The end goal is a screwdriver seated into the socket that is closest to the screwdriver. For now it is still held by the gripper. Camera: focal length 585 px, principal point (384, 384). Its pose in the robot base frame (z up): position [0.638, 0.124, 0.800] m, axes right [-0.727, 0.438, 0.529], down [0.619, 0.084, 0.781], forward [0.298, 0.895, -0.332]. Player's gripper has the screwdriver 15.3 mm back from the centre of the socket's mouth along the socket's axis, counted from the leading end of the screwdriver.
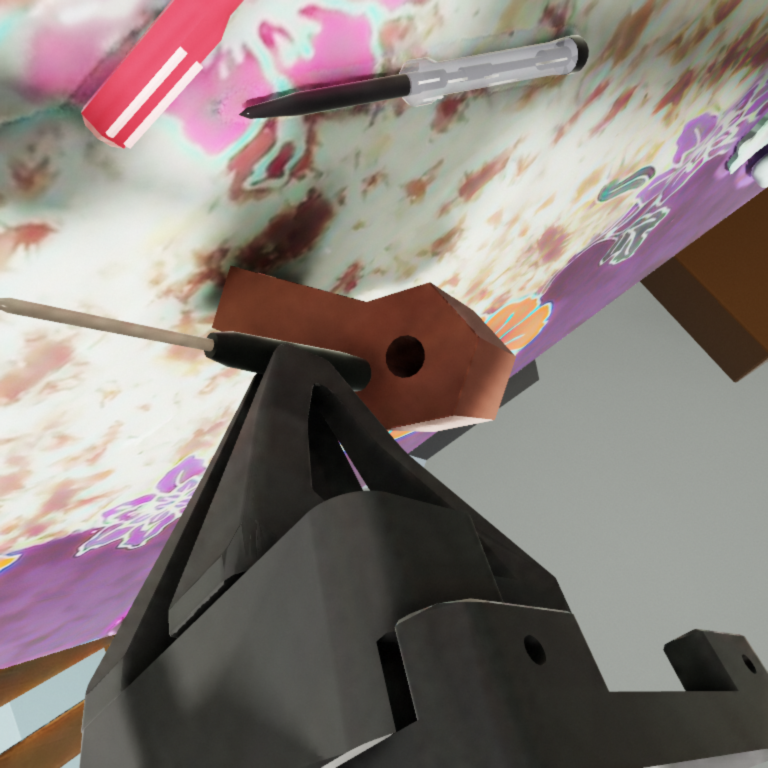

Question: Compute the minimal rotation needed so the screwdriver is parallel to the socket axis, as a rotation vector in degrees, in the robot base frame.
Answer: [-13, 0, -12]
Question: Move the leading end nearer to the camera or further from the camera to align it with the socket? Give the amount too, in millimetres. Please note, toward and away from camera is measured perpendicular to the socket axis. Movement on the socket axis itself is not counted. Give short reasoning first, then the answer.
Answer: Leading end at (364, 375), socket at (404, 356)
Gap along the axis ≈ 15.3 mm
Pushed straight in, it lands at (387, 380)
Its miss has a component of 11.2 px further from the camera
Scale that way ≈ 2.93 px/mm
Offset = 11.2 / 2.93 = 3.8 mm
Answer: Nearer, 3.8 mm
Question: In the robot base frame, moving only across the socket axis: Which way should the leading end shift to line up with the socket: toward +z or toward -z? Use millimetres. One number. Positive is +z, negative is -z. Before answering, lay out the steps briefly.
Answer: Move toward the bottom of the picture ≈ -8.5 mm, along [0.79, 0.00, 0.62]
Move further from the camera ≈ -3.8 mm, along [0.62, 0.00, -0.79]
z: -8.5 × 0.62 + -3.8 × -0.79 = -2.3 mm
Answer: -2.3
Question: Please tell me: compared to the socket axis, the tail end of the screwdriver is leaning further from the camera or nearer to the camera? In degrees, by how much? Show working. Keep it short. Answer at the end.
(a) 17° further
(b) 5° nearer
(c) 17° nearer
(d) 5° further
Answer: Leading end at (364, 375)
50 mm back along its center line: (206, 344)
If it were straight, that would be at (252, 352)
The difference has a component of 53.4 px further from the camera
At about 3.57 px/mm, that's 53.4 / 3.57 = 15.0 mm
Its tail end leans asin(15.0 / 50) = 17° that way, so its leading end points nearer to the camera
Answer: a
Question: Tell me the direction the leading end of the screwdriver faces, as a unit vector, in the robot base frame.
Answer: [-0.20, 0.95, 0.22]
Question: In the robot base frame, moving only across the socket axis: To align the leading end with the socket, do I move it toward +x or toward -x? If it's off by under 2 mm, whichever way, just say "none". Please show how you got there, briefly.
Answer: Move toward the bottom of the picture ≈ -8.5 mm, along [0.79, 0.00, 0.62]
Move further from the camera ≈ -3.8 mm, along [0.62, 0.00, -0.79]
x: -8.5 × 0.79 + -3.8 × 0.62 = -9.1 mm
Answer: -x
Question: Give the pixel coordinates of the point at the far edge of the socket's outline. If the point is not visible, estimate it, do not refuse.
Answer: (386, 352)
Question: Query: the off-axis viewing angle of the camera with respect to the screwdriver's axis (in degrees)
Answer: 46°
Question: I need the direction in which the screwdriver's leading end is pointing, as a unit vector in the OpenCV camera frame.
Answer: [0.68, 0.13, 0.72]
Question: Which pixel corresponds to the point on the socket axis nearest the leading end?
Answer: (383, 349)
